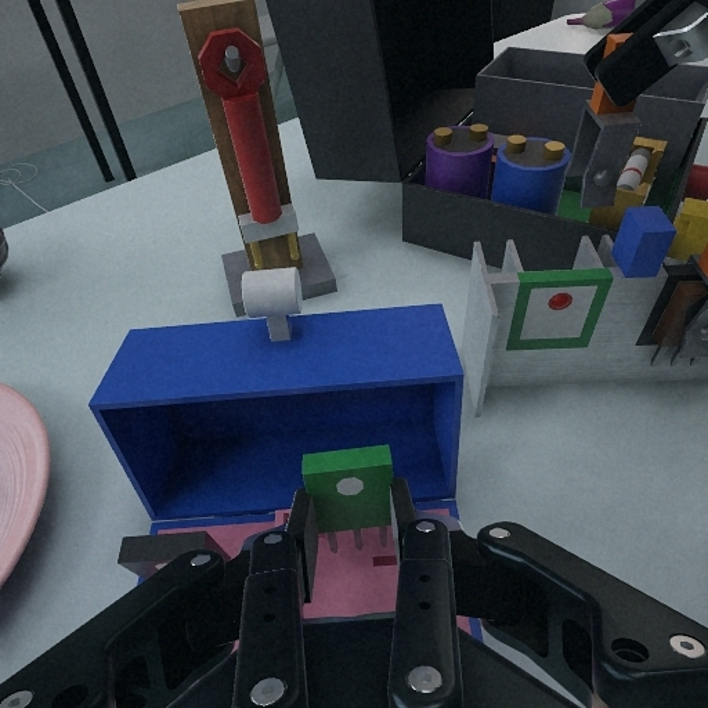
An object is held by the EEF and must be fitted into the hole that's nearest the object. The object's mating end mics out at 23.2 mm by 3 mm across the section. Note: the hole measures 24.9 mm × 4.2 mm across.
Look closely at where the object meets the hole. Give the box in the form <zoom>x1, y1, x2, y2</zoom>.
<zoom>260, 400, 470, 610</zoom>
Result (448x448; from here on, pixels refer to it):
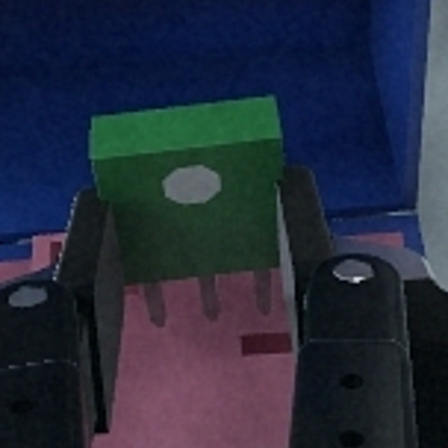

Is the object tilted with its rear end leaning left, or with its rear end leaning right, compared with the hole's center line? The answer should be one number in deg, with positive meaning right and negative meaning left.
-1

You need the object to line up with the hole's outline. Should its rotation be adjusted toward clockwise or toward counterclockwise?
It should be adjusted toward clockwise.

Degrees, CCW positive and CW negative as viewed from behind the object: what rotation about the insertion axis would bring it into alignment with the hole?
-3°

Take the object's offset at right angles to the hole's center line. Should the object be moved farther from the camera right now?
No

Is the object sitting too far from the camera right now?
Yes

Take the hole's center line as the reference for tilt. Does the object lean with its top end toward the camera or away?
away

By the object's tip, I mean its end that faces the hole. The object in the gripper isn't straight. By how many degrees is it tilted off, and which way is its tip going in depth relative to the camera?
10°, tip toward the camera

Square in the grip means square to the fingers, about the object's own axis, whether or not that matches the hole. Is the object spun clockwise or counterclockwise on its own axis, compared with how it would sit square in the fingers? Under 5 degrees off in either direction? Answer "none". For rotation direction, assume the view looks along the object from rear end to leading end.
none

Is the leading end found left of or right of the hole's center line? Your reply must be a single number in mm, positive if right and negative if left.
-17.1

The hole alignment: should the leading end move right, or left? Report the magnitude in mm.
Right, 17.1 mm
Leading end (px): (213, 319)
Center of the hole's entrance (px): (305, 340)
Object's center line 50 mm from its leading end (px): (187, 143)
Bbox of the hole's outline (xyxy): [241, 326, 369, 356]
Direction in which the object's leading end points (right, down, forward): [0.09, 0.80, 0.60]
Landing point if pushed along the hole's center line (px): (215, 335)
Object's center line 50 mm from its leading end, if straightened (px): (191, 191)
